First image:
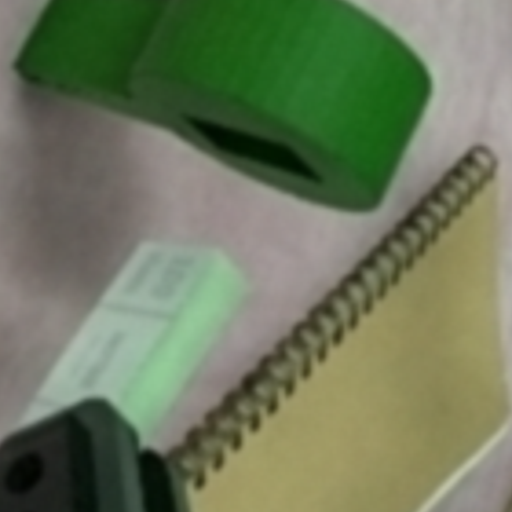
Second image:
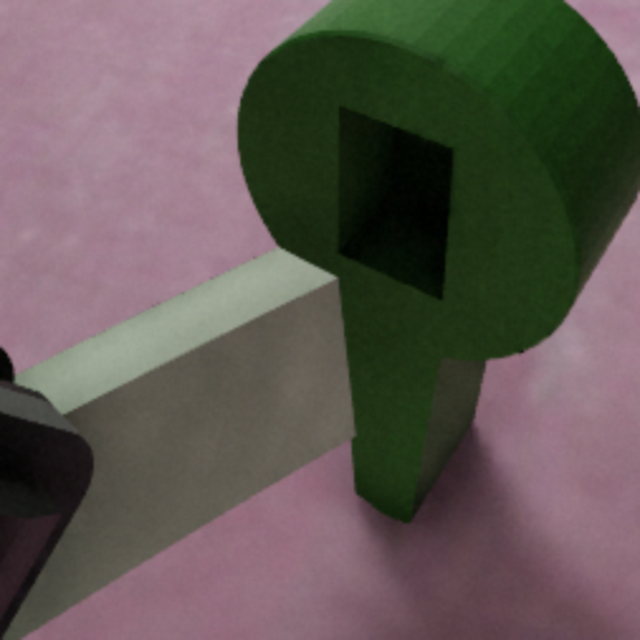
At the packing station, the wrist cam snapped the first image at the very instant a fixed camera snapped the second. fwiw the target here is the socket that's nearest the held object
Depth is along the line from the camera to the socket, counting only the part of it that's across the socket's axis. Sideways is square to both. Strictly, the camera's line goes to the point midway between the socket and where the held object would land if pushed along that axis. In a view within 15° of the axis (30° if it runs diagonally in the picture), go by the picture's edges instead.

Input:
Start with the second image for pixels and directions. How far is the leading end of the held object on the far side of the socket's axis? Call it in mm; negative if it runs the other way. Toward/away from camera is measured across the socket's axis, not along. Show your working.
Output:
The second image: leading end at (316, 340), socket at (391, 204)
The first image: leading end at (195, 263), socket at (251, 148)
Let g be the gap along the axis, d the offset away from the second image's camera, and s the offset to the right in the second image
s ≈ 3.3 mm
In the second image it looks 16.2 mm out along the axis: 0.75 g + 0.66 d - 0.01 s = 16.2
In the first image it looks 0.2 mm across the axis (right is positive): -0.99 d + 0.17 s = 0.2
Solving: g = 21.3 mm, d = 0.4 mm
Answer: 0.4

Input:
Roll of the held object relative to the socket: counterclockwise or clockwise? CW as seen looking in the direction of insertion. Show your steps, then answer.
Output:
Across its leading end, its midline runs from (307, 261) to (325, 416)
Matched to the socket, that would run from (321, 271) to (311, 404)
So it's rolled about 14° counterclockwise
Answer: Counterclockwise

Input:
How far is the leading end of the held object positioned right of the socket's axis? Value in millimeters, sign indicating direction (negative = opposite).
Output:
3.3

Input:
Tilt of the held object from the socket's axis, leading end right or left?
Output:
Right
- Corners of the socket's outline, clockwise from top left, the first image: (176, 112), (289, 145), (327, 185), (218, 150)
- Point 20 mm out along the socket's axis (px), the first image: (198, 254)
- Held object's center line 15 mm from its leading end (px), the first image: (149, 335)
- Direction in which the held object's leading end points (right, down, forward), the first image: [0.48, -0.79, 0.38]
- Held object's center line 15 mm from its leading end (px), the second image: (203, 406)
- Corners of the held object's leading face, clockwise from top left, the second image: (278, 246), (338, 277), (355, 436), (297, 397)
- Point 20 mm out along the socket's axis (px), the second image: (301, 310)
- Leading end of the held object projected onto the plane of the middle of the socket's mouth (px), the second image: (411, 224)
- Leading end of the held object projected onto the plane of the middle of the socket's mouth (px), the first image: (250, 152)
